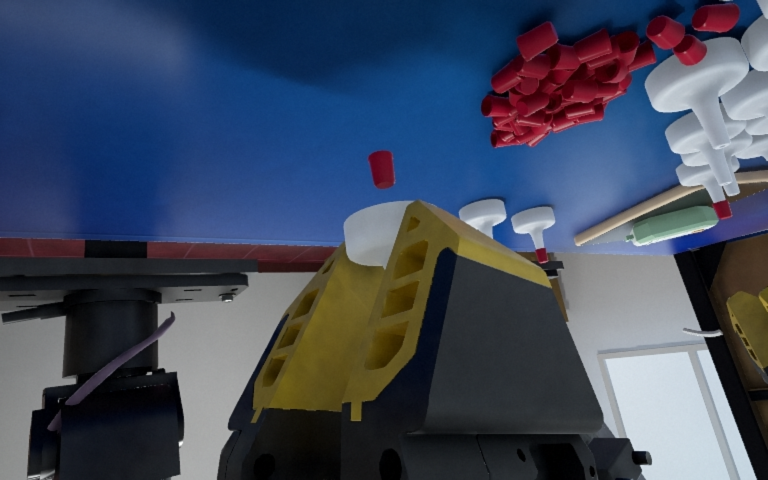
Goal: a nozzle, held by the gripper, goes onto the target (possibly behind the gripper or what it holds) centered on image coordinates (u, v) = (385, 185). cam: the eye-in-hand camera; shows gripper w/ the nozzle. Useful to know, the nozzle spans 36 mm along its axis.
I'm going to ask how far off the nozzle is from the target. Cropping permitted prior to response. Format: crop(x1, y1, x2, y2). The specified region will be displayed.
crop(320, 120, 490, 290)
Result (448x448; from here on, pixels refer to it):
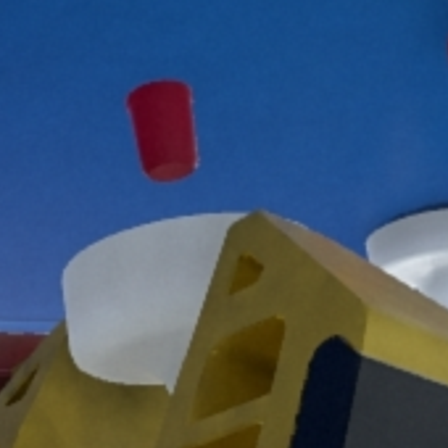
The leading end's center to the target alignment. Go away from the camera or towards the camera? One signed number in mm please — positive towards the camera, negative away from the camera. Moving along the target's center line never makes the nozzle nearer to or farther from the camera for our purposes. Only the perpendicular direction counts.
4.5
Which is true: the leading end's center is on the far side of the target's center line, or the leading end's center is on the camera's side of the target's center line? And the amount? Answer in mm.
far side, 4.5 mm
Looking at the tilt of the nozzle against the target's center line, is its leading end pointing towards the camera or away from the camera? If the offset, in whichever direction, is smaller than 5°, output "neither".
neither
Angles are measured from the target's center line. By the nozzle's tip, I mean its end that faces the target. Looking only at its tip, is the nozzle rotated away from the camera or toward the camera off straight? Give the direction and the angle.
Away from the camera, 2°
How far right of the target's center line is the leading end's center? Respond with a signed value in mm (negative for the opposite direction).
0.5
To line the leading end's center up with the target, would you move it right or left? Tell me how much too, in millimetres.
left, 0.5 mm
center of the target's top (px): (171, 172)
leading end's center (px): (190, 264)
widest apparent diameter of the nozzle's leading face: 258 px
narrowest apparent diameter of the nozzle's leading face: 88 px
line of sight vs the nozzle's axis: 70°
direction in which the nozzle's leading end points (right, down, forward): [-0.13, -0.95, 0.30]
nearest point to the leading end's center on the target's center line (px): (184, 253)
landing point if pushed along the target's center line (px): (177, 185)
